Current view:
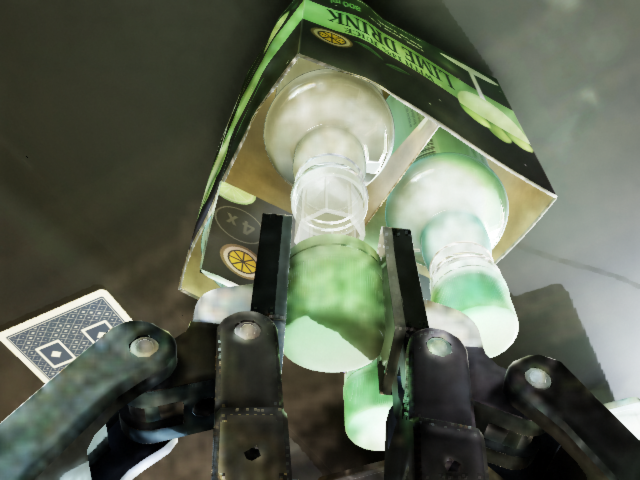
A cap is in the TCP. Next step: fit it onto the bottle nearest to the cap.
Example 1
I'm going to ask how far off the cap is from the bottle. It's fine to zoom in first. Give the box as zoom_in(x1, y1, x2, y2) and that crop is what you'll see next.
zoom_in(160, 110, 450, 400)
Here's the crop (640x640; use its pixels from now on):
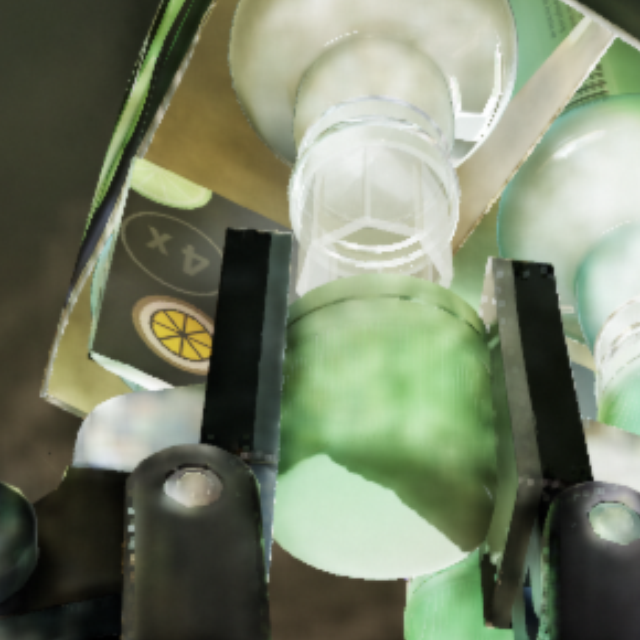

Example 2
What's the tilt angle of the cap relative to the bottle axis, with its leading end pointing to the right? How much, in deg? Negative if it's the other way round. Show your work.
Leading end at (380, 350)
20 mm back along its center line: (379, 492)
If it were straight, that would be at (381, 468)
The difference has a component of 2.1 px to the left
At about 9.74 px/mm, that's 2.1 / 9.74 = 0.2 mm
Its rear end leans asin(0.2 / 20) = 1° that way, so its leading end points to the right
Final answer: 1

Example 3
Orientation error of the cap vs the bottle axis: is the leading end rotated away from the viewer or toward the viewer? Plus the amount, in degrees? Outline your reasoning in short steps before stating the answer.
Leading end at (380, 350)
20 mm back along its center line: (379, 492)
If it were straight, that would be at (381, 468)
The difference has a component of 26.5 px away from the viewer
At about 7.3 px/mm, that's 26.5 / 7.3 = 3.6 mm
Its rear end leans asin(3.6 / 20) = 10° that way, so its leading end points toward the viewer
Final answer: Toward, 10°

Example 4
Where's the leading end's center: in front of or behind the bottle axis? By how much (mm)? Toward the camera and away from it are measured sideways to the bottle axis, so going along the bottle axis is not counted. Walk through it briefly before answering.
Leading end at (380, 350), bottle at (374, 283)
Gap along the axis ≈ 26.8 mm
Pushed straight on, it lands at (379, 224)
Its miss has a component of 58.4 px toward the viewer
Scale that way ≈ 6.45 px/mm
Offset = 58.4 / 6.45 = 9.1 mm
Final answer: In front, 9.1 mm
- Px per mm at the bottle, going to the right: 7.6
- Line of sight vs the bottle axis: 34°
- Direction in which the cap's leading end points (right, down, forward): [0.02, -0.71, 0.71]
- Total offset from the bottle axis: 9.1 mm
